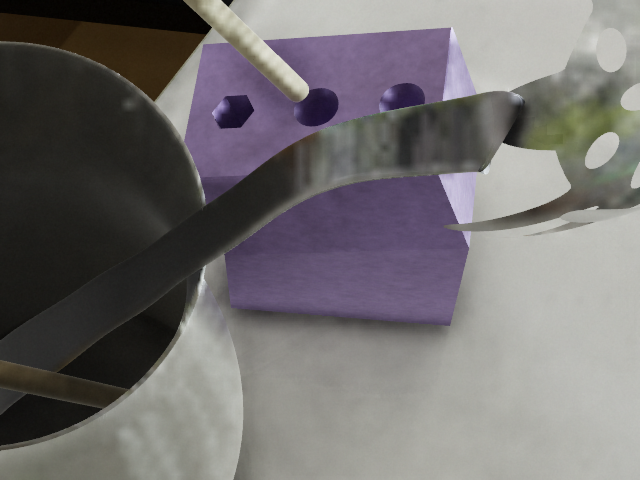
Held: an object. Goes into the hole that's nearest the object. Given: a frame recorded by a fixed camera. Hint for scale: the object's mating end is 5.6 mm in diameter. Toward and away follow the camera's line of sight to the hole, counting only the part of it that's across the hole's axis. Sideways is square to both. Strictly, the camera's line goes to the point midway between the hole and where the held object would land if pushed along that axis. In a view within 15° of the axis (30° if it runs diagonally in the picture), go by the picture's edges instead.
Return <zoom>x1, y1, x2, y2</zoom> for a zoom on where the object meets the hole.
<zoom>220, 20, 370, 170</zoom>
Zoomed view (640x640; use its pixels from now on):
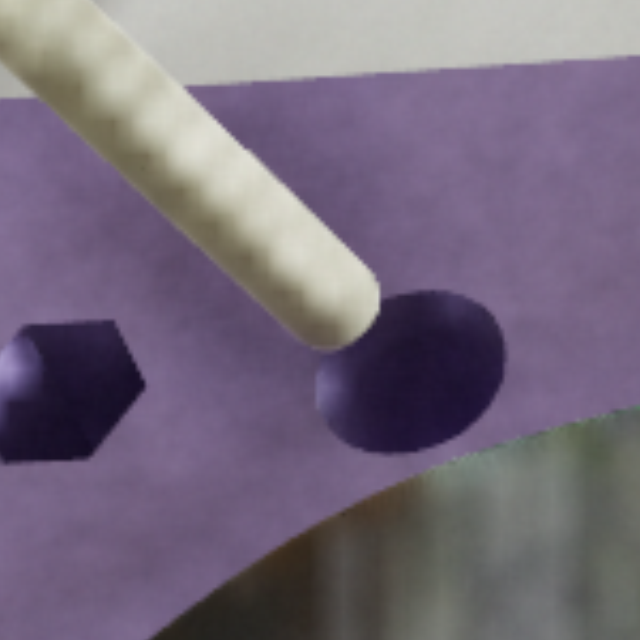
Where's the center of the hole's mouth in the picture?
(410, 372)
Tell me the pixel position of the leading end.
(349, 319)
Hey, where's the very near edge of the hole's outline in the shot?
(446, 442)
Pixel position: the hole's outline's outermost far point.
(376, 302)
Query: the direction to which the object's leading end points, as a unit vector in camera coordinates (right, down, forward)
[0.59, 0.51, 0.63]
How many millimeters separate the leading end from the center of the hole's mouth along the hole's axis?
5 mm
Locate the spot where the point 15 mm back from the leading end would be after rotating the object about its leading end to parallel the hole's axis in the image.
(269, 159)
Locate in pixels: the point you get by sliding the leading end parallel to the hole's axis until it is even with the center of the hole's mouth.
(376, 373)
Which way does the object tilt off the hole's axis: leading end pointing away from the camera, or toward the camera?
Toward
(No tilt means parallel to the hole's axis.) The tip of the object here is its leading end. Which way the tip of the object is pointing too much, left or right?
It points too much to the right.
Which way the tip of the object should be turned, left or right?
It should be turned to the left.
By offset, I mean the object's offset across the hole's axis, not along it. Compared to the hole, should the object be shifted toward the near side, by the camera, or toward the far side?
Toward the near side, 1 mm.
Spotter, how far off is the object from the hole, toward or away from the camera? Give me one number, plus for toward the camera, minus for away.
-1 mm
